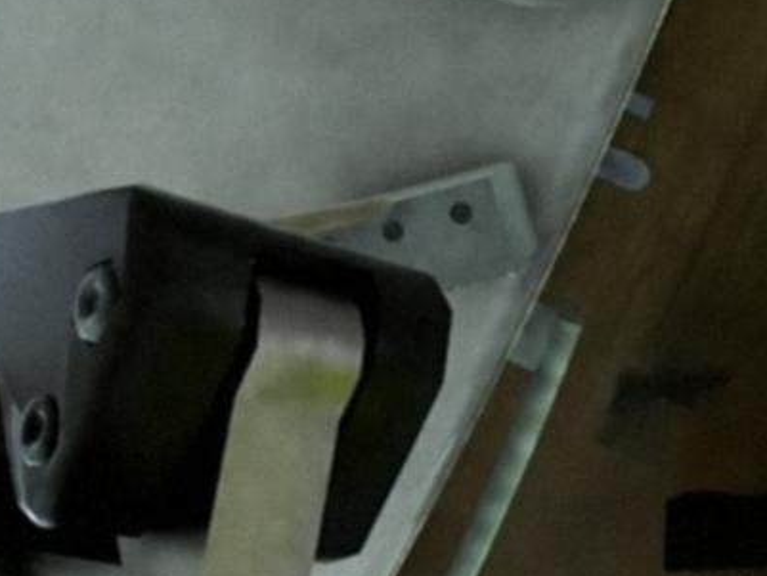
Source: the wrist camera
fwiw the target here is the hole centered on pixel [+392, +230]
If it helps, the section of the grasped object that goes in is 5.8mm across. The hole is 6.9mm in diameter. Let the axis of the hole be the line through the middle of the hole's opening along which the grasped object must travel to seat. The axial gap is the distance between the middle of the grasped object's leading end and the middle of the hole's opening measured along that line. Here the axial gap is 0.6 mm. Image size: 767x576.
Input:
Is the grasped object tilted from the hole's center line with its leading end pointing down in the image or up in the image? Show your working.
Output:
Leading end at (384, 205)
50 mm back along its center line: (321, 218)
If it were straight, that would be at (335, 232)
The difference has a component of 13.1 px up in the image
At about 3.77 px/mm, that's 13.1 / 3.77 = 3.5 mm
Its tail end leans asin(3.5 / 50) = 4° that way, so its leading end points down in the image
So: Down
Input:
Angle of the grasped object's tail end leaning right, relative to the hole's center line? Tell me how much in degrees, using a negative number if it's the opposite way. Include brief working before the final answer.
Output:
Leading end at (384, 205)
50 mm back along its center line: (321, 218)
If it were straight, that would be at (335, 232)
The difference has a component of 14.5 px left
At about 3.68 px/mm, that's 14.5 / 3.68 = 3.9 mm
Its tail end leans asin(3.9 / 50) = 4° that way, so its leading end points right
So: -4
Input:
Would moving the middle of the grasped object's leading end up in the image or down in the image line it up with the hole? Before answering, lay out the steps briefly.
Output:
Leading end at (384, 205), hole at (392, 230)
Gap along the axis ≈ 0.6 mm
Pushed straight in, it lands at (384, 204)
Its miss has a component of 25.9 px up in the image
Scale that way ≈ 3.29 px/mm
Offset = 25.9 / 3.29 = 7.9 mm
So: Down
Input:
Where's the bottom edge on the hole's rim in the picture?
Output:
(392, 242)
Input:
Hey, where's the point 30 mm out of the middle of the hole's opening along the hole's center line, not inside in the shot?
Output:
(365, 248)
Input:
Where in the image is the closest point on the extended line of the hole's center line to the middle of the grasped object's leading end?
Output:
(392, 231)
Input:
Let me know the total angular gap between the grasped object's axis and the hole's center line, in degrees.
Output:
6 deg
